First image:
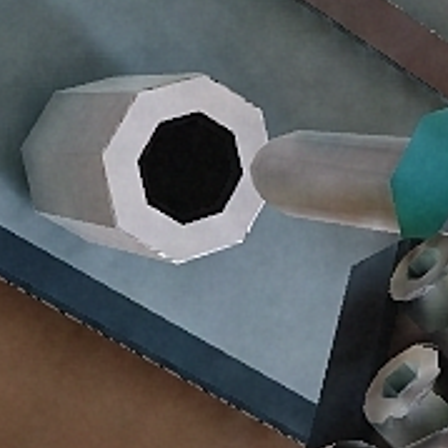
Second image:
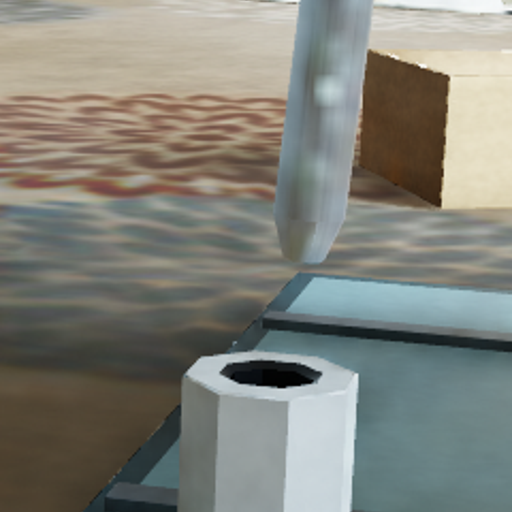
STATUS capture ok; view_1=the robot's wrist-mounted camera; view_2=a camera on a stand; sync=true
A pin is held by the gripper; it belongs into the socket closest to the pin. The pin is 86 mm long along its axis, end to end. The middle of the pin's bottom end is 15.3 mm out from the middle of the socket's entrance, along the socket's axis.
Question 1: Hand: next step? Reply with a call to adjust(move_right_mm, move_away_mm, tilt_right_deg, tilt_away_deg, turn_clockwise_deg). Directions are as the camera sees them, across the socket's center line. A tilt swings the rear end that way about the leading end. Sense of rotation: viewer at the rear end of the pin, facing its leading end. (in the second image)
adjust(-3.5, -1.5, -4, -1, 0)
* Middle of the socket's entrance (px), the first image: (191, 167)
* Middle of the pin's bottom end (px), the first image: (268, 170)
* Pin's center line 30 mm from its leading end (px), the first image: (407, 185)
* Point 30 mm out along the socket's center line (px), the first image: (290, 177)
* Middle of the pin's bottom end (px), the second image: (303, 260)
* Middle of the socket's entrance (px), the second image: (271, 373)
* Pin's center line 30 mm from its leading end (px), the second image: (332, 32)
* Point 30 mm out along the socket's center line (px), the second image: (281, 150)
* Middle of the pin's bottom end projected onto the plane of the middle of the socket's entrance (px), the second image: (297, 371)
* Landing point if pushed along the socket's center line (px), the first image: (219, 165)
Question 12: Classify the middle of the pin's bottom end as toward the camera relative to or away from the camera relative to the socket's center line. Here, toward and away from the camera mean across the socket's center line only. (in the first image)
Away
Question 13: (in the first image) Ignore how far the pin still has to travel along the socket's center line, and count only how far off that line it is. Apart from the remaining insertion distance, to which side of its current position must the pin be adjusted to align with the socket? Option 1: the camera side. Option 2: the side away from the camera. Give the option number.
1
